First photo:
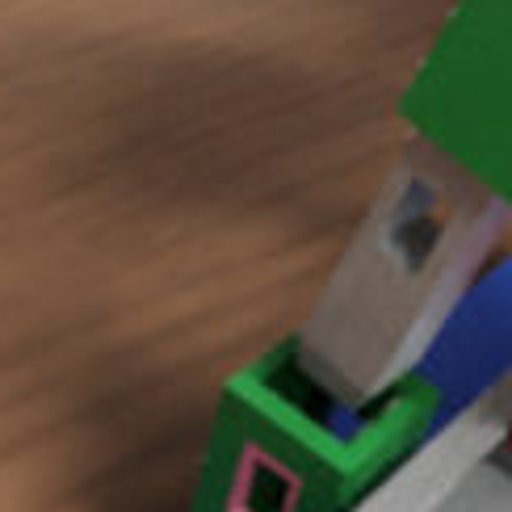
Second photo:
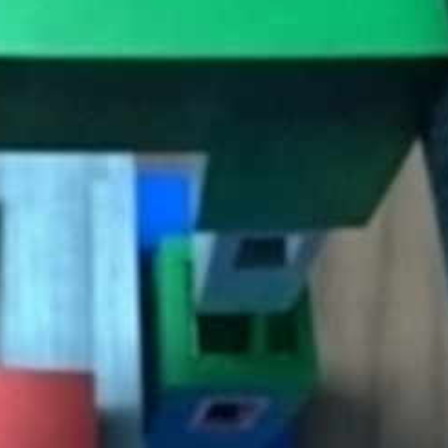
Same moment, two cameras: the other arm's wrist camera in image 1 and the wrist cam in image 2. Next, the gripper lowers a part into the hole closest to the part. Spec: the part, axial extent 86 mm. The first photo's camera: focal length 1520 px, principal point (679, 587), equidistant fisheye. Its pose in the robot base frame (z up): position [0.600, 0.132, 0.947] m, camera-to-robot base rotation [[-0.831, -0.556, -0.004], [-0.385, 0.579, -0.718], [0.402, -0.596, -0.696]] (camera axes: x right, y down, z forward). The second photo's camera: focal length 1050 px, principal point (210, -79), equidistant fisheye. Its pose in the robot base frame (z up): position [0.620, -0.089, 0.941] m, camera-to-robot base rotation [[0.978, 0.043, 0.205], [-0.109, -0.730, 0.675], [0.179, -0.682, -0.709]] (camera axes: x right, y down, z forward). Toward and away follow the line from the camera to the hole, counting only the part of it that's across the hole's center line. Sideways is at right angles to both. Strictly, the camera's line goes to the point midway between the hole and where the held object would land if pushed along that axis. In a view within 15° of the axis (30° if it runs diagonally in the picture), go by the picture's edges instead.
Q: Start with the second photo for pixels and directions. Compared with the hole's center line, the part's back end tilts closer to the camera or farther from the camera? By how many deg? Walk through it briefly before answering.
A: Bottom at (236, 280)
50 mm back along its center line: (280, 145)
If it were straight, that would be at (322, 104)
The difference has a component of 52.0 px closer to the camera
At about 7.05 px/mm, that's 52.0 / 7.05 = 7.4 mm
Its back end leans asin(7.4 / 50) = 9° that way, so its bottom points farther from the camera
Final answer: closer, 9°

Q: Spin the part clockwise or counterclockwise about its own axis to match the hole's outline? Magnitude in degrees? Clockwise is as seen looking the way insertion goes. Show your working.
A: Across its bottom, its midline runs from (199, 280) to (273, 279)
Matched to the hole, that would run from (199, 281) to (273, 278)
So it's rolled about 0°
Final answer: 0°

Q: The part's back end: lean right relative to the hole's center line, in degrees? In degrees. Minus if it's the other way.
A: -2

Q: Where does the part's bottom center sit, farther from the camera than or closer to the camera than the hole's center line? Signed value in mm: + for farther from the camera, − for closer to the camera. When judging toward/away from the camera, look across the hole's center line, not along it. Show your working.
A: The second photo: bottom at (236, 280), hole at (240, 309)
The first photo: bottom at (343, 375), hole at (335, 387)
Let g be the gap along the axis, d the offset away from the second photo's camera, and s the offset to the right in the second photo
s ≈ -2.7 mm
In the second photo it looks 3.7 mm out along the axis: 0.43 g + 0.9 d + 0.02 s = 3.7
In the first photo it looks 2.0 mm out along the axis: 0.73 g - 0.42 d + 0.54 s = 2.0
Solving: g = 5.6 mm, d = 1.5 mm
Final answer: 1.5
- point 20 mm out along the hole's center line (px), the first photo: (370, 291)
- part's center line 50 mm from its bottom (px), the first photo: (500, 117)
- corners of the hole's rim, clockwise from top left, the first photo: (262, 382), (326, 333), (407, 392), (346, 444)
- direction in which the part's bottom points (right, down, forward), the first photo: [-0.53, 0.58, 0.61]
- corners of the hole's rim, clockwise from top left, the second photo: (186, 262), (285, 263), (295, 356), (192, 356)
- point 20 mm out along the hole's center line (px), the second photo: (269, 256)
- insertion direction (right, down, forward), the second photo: [-0.18, 0.68, 0.71]
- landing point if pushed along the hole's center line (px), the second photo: (229, 294)
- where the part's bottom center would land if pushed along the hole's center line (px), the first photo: (334, 401)
